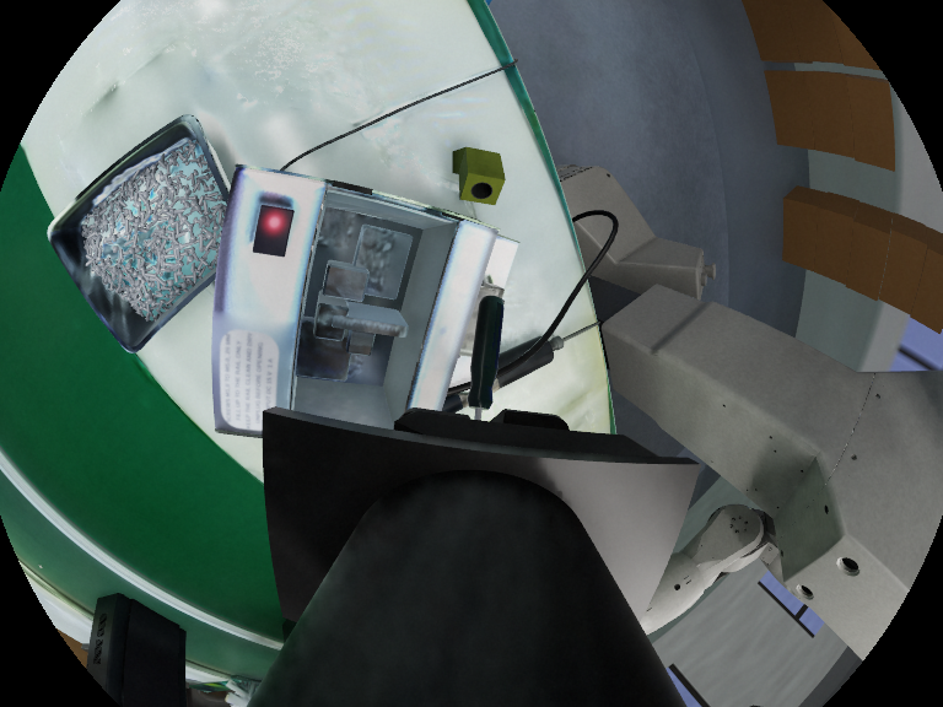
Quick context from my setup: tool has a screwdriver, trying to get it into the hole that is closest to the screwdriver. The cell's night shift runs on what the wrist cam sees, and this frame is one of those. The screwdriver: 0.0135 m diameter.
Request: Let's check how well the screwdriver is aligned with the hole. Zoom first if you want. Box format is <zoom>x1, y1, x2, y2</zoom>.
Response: <zoom>300, 100, 600, 400</zoom>
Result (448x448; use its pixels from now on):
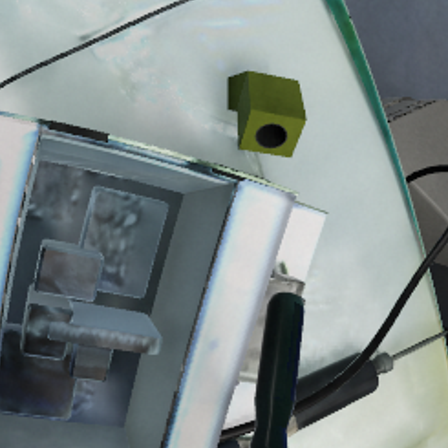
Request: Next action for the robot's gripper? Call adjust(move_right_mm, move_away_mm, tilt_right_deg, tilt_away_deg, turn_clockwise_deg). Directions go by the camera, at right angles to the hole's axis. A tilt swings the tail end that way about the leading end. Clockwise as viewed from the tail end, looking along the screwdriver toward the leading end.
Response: adjust(0.5, 3.2, 11, -8, 0)
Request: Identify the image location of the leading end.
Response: (287, 295)
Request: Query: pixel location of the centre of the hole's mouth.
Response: (271, 136)
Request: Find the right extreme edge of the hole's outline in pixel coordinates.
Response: (286, 134)
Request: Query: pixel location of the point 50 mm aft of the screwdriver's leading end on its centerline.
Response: (270, 431)
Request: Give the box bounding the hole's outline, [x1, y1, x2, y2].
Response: [256, 124, 286, 147]
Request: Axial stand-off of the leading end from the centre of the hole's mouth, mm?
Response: 98.5 mm
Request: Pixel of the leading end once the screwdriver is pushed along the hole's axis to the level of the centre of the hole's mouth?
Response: (269, 131)
